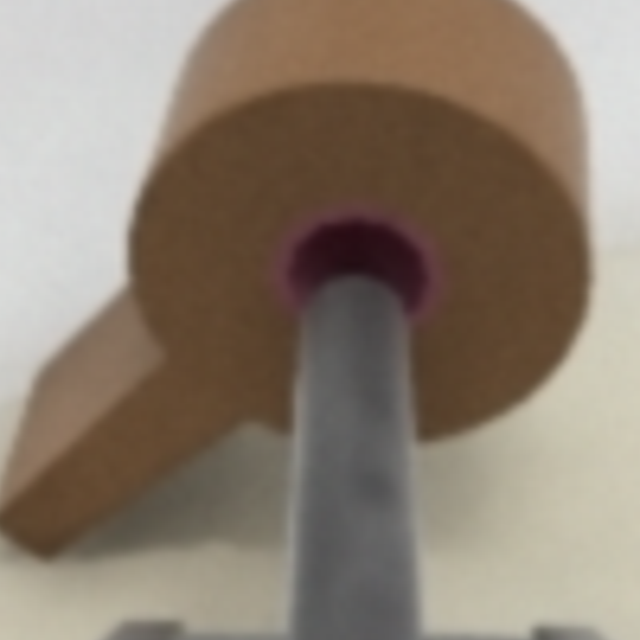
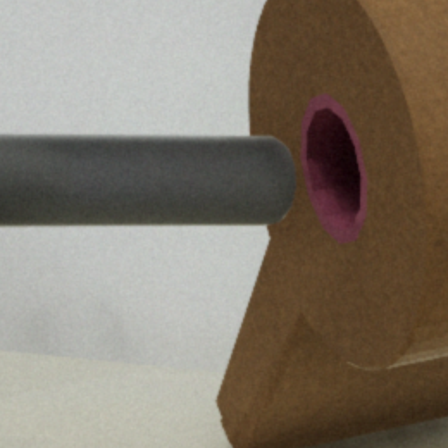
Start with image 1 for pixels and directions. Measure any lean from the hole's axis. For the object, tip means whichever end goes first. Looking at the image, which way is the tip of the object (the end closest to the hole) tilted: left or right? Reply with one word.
left
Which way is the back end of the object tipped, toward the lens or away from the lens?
Toward the lens
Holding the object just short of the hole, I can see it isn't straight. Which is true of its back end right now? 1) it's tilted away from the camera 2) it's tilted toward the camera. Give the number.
2
